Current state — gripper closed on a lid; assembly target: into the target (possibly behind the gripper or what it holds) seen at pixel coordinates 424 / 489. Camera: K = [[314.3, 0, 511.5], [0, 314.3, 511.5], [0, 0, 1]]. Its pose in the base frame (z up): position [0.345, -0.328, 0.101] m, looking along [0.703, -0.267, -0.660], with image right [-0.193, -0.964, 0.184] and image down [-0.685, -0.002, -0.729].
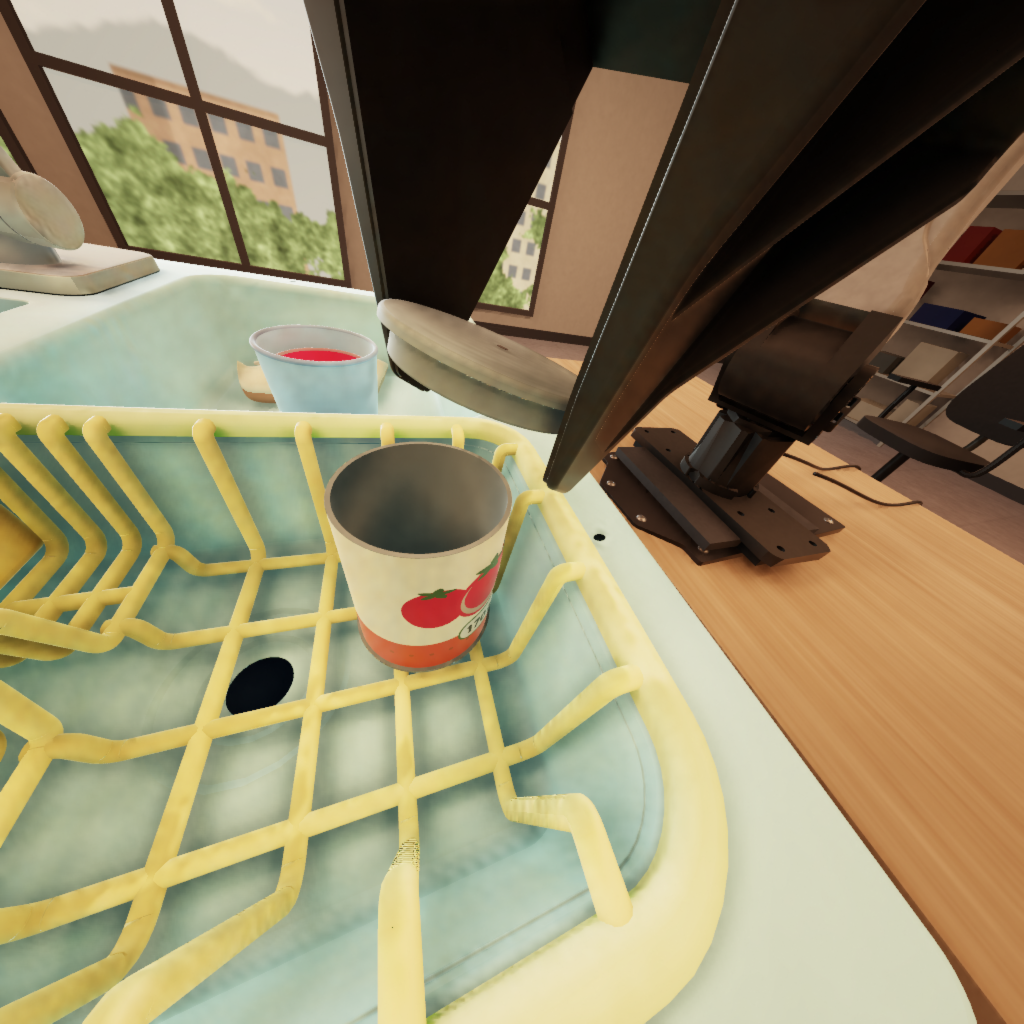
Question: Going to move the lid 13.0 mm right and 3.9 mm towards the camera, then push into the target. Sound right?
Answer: No. That move goes the wrong way. Swing the lid's top 12.1 deg left and 5.8 deg towards the camera, pivoting on its leading end. Move the lid 13.0 mm left and 3.9 mm towards the camera. Then slide it straight in.

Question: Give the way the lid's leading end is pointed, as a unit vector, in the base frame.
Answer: [-0.08, 0.22, -0.97]

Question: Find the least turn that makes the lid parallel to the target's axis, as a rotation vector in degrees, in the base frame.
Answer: [-13, -4, 0]

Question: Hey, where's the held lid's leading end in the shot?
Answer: (490,384)

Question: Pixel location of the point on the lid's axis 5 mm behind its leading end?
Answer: (499,360)

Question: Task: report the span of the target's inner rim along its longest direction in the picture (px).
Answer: 177 px

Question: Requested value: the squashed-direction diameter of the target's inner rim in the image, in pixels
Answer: 109 px

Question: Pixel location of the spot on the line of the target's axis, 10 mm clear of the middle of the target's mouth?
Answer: (424,455)

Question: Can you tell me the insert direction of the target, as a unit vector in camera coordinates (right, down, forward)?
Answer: [-0.18, 0.73, 0.66]

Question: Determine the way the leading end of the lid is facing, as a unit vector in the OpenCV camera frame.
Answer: [-0.38, 0.76, 0.53]

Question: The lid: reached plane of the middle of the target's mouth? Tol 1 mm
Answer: No

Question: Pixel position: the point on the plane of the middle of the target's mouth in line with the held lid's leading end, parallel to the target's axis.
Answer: (476,484)

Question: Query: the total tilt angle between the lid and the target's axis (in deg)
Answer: 13.4 deg
